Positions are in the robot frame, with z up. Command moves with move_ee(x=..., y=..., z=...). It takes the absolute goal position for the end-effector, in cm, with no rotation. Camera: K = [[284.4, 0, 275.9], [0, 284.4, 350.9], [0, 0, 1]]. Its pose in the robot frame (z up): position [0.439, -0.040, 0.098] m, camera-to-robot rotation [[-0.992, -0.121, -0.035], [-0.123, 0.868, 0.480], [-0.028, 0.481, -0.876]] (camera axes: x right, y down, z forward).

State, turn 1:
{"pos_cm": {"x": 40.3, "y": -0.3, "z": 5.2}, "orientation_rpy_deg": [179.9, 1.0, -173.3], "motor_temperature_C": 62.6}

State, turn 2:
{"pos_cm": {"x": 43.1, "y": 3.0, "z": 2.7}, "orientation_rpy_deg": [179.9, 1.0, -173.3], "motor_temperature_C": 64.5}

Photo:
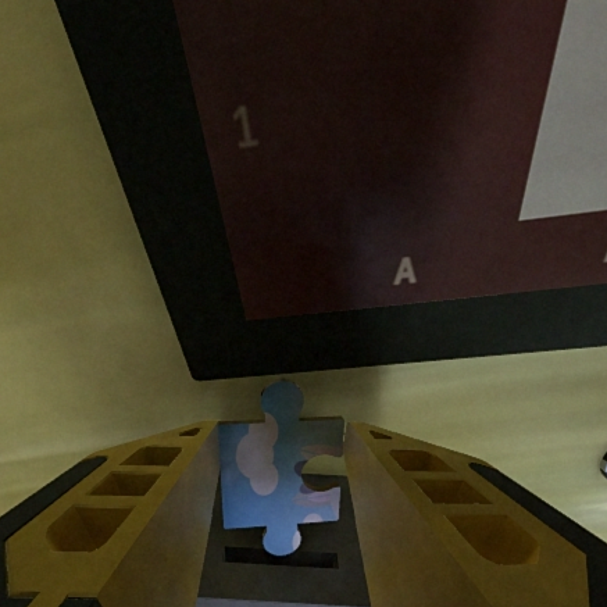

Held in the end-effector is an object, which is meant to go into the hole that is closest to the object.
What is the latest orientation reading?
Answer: [179.9, 1.0, -173.3]
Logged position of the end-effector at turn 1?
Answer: {"x": 40.3, "y": -0.3, "z": 5.2}
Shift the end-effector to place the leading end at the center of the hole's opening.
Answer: move_ee(x=43.1, y=3.5, z=2.7)
